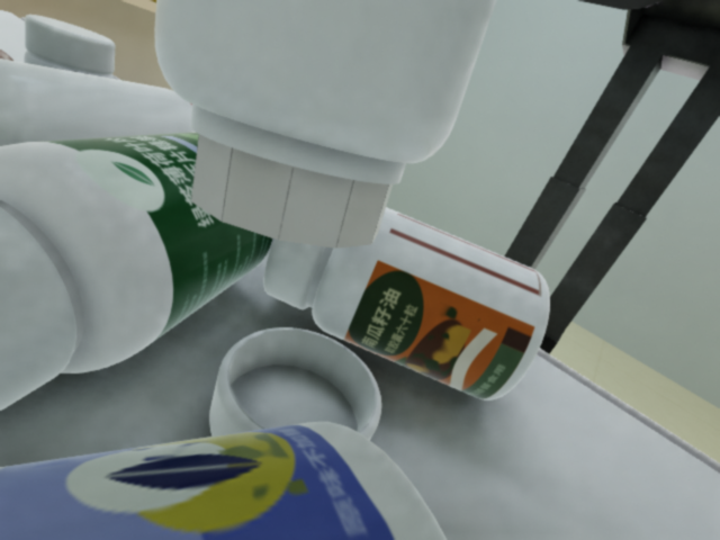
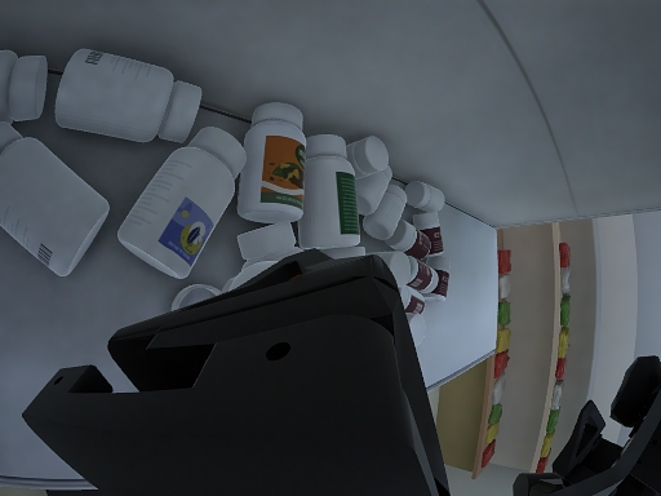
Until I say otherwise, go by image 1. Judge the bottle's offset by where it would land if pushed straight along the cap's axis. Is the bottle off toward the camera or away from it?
toward

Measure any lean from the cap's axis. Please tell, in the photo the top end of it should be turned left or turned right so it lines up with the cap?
right

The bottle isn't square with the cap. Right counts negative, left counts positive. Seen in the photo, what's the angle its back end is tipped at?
5°

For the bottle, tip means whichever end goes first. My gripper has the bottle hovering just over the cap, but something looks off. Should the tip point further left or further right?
Further left.

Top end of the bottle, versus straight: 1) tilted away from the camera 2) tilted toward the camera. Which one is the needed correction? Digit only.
2

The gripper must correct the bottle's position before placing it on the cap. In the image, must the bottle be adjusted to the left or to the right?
To the right

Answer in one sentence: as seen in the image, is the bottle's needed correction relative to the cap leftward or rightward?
Its needed correction is rightward.

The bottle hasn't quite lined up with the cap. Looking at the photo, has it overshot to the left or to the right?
It has overshot to the left.
